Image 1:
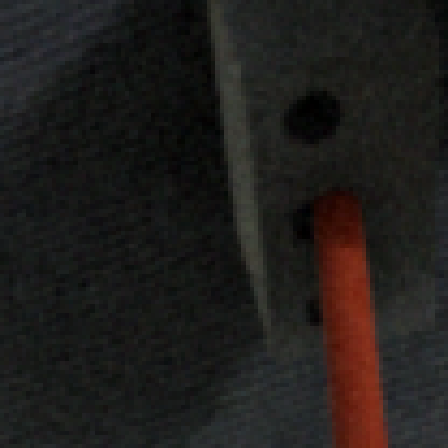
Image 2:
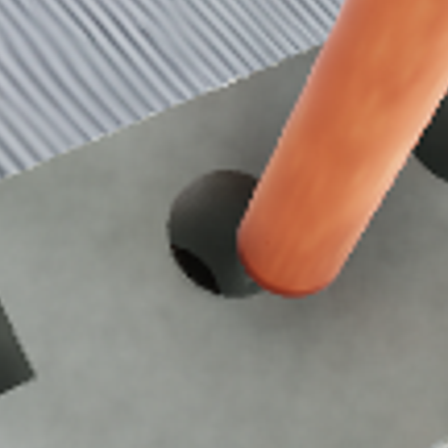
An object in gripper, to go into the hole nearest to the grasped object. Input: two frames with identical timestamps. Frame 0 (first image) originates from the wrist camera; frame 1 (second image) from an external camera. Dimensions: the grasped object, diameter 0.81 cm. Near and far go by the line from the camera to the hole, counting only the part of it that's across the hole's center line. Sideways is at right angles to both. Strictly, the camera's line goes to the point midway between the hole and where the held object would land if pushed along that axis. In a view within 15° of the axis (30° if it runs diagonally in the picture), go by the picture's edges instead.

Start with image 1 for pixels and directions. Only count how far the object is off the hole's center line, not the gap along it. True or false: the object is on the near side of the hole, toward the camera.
True

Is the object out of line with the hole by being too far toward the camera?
Yes

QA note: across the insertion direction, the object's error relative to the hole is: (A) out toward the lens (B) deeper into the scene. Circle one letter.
A

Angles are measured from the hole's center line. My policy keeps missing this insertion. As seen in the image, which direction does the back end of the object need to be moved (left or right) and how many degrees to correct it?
Right, 9 degrees

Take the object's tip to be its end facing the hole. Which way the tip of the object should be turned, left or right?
It should be turned to the left.

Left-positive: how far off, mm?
-3.6 mm

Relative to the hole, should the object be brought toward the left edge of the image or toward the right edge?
It should be brought toward the left edge.

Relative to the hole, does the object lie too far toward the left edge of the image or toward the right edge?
It lies too far toward the right edge.
